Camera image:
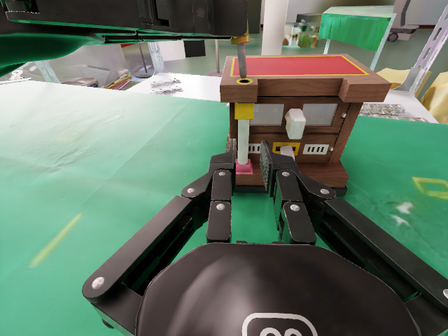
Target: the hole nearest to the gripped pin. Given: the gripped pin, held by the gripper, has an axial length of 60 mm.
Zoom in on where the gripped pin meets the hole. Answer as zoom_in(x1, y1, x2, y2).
zoom_in(210, 0, 310, 100)
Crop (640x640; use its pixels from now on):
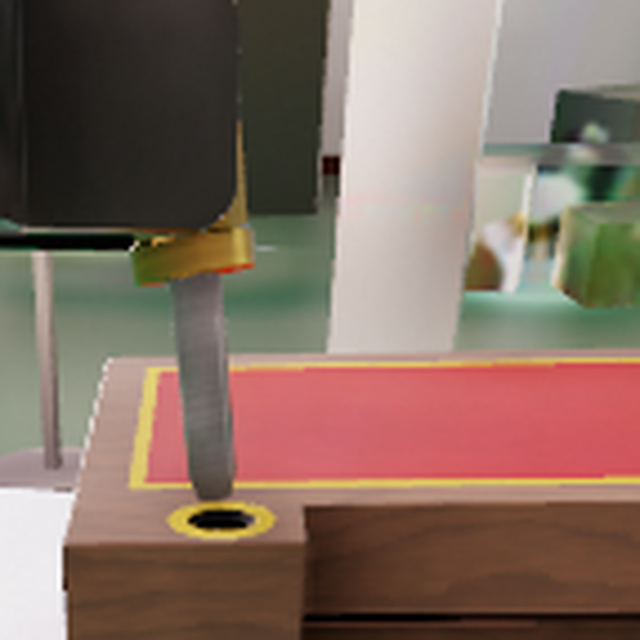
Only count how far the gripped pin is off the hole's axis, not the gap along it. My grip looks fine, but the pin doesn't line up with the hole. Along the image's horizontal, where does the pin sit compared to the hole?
To the left of it.
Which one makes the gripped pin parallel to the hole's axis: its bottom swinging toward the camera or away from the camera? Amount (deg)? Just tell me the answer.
12° away
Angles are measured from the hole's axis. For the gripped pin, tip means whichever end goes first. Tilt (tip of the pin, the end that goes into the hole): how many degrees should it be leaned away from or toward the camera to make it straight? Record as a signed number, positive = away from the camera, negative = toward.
12°
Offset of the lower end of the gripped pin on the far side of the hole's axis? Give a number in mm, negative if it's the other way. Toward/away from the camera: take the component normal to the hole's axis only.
4.3
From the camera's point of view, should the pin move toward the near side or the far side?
Toward the near side.
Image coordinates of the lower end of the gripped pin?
(214, 499)
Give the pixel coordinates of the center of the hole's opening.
(221, 519)
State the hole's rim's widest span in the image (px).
59
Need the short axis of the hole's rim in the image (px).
20
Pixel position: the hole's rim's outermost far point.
(221, 509)
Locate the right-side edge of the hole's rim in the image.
(251, 519)
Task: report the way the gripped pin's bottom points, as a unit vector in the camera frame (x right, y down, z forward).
[0.14, 0.87, 0.47]
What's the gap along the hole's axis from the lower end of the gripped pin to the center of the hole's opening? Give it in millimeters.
1.0 mm
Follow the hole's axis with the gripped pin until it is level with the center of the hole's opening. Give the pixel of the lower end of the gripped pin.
(214, 507)
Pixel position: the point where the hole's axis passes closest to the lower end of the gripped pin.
(221, 511)
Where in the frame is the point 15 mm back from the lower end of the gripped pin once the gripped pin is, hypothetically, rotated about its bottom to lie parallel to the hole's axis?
(218, 366)
